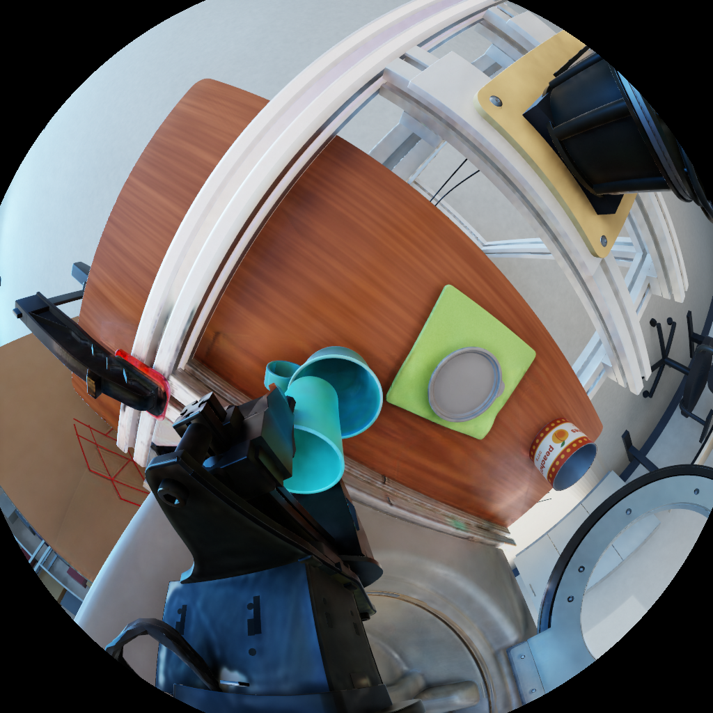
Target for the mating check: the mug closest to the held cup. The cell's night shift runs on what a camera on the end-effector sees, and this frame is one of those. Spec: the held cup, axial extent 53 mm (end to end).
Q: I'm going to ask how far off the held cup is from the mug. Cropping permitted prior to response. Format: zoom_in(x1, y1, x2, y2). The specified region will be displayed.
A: zoom_in(220, 290, 440, 510)
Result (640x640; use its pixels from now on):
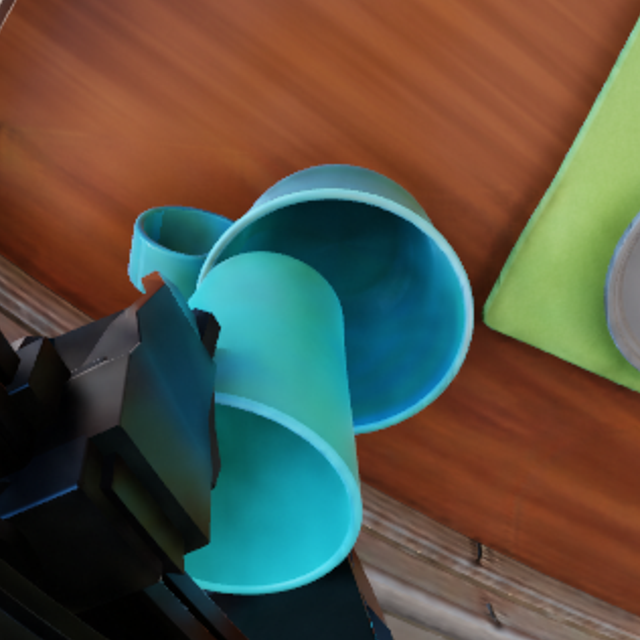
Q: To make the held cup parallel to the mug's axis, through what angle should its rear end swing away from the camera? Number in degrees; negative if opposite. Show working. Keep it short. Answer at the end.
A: Leading end at [268, 316]
50 mm back along its center line: [220, 492]
If it were straight, that would be at [233, 479]
The difference has a component of 15.8 px farther from the camera
At about 5.02 px/mm, that's 15.8 / 5.02 = 3.1 mm
Its rear end leans asin(3.1 / 50) = 4° that way, so its leading end points closer to the camera
=> -4
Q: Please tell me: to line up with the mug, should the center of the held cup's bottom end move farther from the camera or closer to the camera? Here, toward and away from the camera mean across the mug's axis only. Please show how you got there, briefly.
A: Leading end at [268, 316], mug at [333, 324]
Gap along the axis ≈ 4.1 mm
Pushed straight in, it lands at [270, 306]
Its miss has a component of 8.2 px closer to the camera
Scale that way ≈ 4.27 px/mm
Offset = 8.2 / 4.27 = 1.9 mm
=> Farther
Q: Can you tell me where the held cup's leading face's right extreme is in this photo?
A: [342, 329]
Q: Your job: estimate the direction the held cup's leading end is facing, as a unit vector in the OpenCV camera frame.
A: [0.01, -0.38, 0.92]
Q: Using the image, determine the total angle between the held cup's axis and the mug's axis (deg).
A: 4
